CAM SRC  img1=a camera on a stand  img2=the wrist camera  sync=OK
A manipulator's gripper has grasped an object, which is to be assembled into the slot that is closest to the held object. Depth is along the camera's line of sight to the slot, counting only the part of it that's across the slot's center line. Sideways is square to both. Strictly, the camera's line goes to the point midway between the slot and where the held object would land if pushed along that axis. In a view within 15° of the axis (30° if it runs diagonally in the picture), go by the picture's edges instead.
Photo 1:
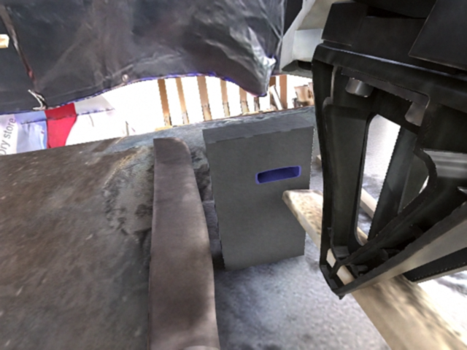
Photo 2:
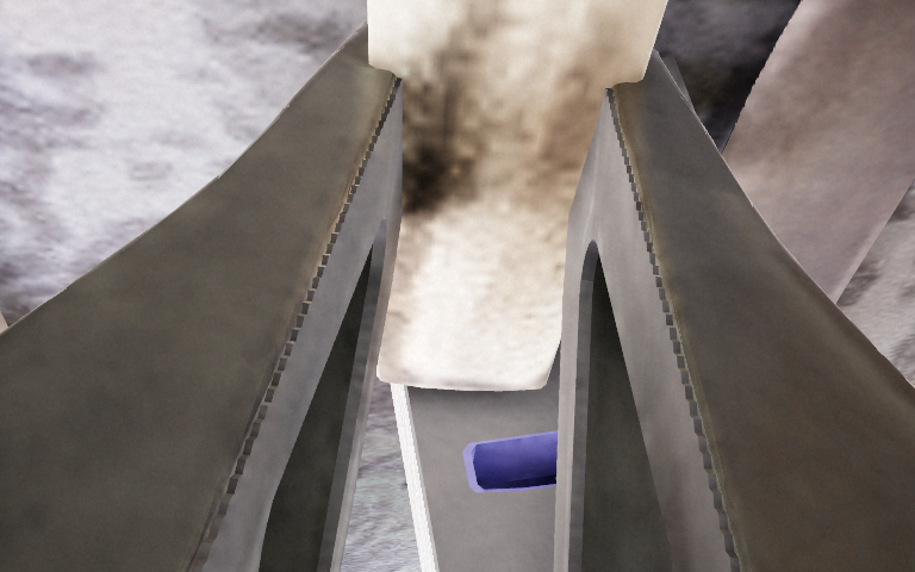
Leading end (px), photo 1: (301, 194)
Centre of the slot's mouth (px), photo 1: (278, 174)
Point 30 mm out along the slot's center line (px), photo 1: (302, 208)
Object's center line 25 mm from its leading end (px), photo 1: (325, 221)
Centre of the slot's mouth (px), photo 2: (560, 457)
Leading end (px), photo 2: (461, 368)
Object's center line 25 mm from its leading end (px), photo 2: (475, 276)
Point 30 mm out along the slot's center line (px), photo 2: (602, 345)
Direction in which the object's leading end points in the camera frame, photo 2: [-0.06, 0.48, 0.88]
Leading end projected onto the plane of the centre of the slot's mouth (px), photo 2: (459, 385)
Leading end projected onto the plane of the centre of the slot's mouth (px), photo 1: (297, 189)
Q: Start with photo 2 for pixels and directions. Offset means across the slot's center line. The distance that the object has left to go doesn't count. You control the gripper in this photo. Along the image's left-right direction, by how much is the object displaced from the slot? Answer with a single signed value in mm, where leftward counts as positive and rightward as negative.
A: +15 mm
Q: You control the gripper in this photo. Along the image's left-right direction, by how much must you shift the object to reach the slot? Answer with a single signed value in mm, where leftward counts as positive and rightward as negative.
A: -15 mm
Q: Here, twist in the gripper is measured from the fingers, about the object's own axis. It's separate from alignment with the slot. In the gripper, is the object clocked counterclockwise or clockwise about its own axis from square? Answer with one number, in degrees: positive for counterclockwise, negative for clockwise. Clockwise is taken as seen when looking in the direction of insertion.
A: 3.4
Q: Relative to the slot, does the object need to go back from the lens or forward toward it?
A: Forward toward the lens, 6 mm.
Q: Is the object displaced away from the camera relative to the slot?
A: Yes
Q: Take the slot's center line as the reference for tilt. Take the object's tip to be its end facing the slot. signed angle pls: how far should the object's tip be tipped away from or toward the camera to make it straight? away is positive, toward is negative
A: -3.6°
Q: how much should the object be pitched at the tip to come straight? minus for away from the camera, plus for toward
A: +3.6°
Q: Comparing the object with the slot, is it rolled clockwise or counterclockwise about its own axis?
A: Clockwise
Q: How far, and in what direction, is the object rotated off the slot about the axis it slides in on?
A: 11.6 degrees clockwise
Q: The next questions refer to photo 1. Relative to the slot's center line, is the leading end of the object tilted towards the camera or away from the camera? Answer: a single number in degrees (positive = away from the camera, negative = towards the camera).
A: 2.3
